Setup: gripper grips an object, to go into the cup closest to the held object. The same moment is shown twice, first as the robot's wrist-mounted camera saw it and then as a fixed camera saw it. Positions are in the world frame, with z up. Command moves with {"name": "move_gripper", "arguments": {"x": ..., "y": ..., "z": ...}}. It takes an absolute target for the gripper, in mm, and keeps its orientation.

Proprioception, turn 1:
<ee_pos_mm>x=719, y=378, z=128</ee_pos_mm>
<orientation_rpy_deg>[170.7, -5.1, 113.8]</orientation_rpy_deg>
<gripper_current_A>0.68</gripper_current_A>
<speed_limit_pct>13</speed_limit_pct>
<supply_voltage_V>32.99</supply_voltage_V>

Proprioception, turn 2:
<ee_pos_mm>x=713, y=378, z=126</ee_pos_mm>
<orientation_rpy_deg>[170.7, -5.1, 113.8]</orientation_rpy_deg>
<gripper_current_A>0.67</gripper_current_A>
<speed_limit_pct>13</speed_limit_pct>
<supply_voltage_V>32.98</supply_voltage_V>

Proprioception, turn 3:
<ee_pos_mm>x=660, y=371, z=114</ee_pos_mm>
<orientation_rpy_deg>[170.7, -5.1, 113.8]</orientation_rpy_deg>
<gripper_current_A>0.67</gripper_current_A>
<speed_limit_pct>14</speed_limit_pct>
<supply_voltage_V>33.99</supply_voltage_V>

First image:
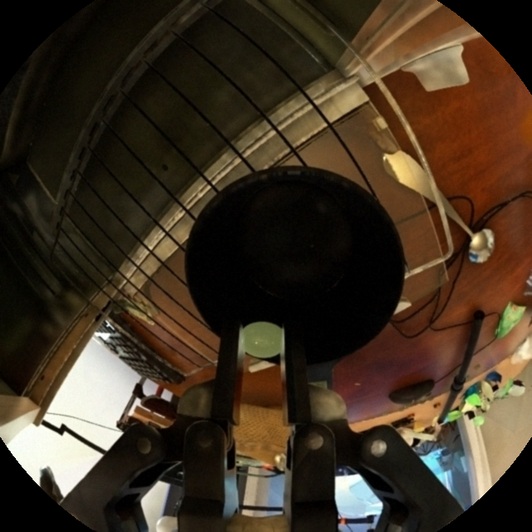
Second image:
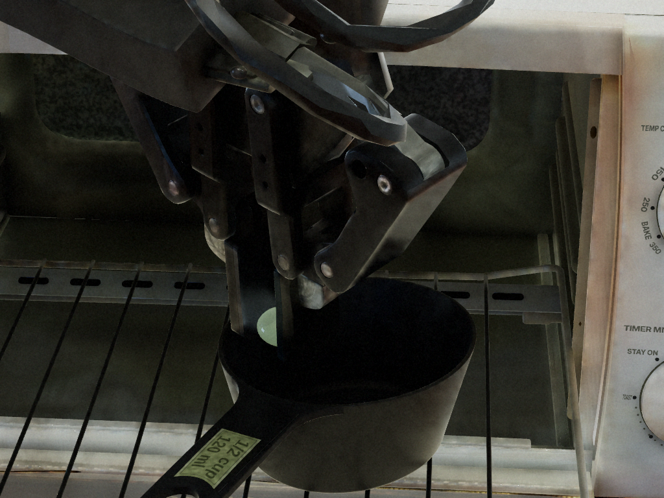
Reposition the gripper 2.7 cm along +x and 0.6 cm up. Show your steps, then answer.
Now at x=660, y=371, z=114
Move by x=27, y=0, z=6
x: 660 + 27 = 687
y: 371 + 0 = 371
z: 114 + 6 = 120
Final answer: {"name": "move_gripper", "arguments": {"x": 687, "y": 371, "z": 120}}
